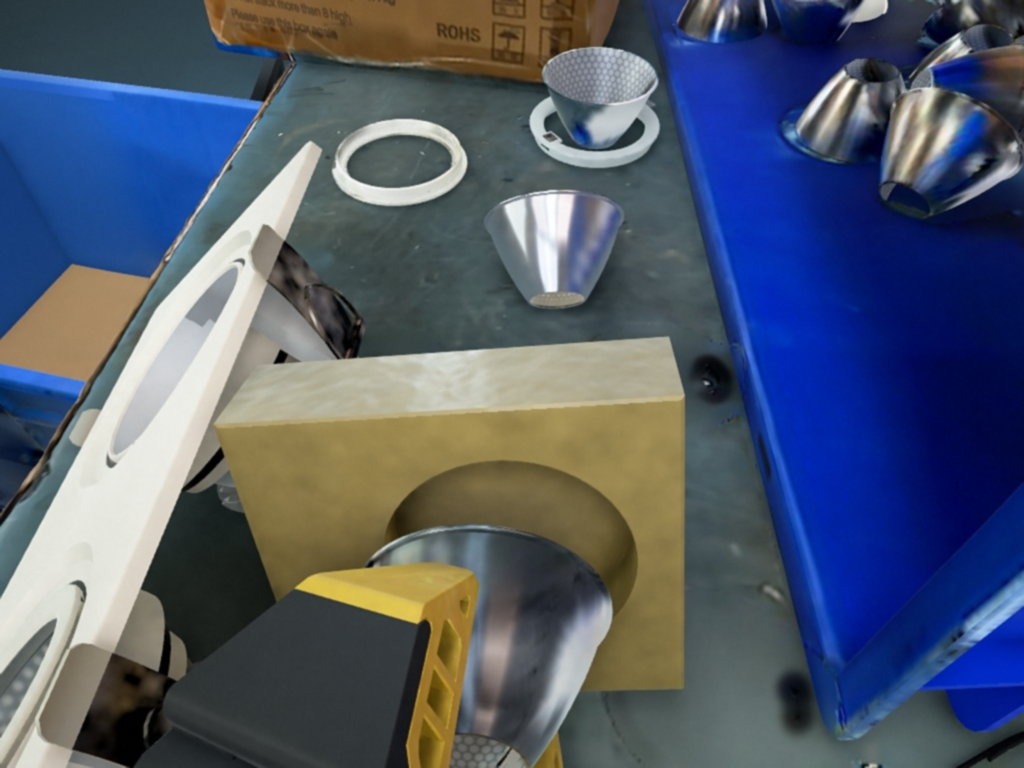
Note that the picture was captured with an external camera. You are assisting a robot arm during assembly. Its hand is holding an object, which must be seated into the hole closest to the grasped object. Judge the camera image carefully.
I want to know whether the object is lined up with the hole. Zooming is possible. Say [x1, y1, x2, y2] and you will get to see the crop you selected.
[200, 278, 690, 768]
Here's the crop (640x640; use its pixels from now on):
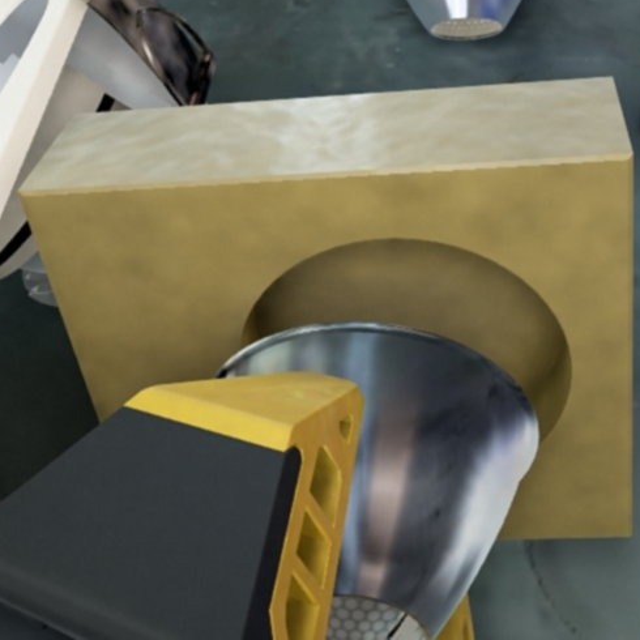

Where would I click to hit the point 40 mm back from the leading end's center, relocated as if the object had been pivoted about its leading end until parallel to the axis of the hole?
(350,588)

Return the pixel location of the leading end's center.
(370,431)

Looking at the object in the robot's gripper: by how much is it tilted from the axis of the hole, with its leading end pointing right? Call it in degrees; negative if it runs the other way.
-1

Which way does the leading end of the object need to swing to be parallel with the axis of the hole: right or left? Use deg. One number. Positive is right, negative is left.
1

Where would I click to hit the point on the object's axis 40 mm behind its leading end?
(351,607)

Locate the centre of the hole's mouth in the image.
(403,374)

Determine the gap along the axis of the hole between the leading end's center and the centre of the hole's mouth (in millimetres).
9.3 mm

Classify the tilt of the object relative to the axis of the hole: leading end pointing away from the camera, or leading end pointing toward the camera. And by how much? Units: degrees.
Toward, 9°

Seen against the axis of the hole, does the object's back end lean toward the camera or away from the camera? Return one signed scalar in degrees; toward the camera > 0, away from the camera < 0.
-9

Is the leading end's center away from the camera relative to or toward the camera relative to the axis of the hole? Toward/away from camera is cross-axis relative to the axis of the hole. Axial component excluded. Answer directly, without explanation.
Away

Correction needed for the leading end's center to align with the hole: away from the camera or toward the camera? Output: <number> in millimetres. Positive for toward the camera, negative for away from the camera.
9.6

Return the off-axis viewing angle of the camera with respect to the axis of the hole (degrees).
43°

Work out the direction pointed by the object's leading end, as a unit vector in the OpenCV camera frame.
[0.06, -0.62, 0.78]

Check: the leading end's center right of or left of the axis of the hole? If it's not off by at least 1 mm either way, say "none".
Left

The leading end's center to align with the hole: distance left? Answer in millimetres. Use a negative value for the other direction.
-6.3

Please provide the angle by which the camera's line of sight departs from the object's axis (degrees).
55°
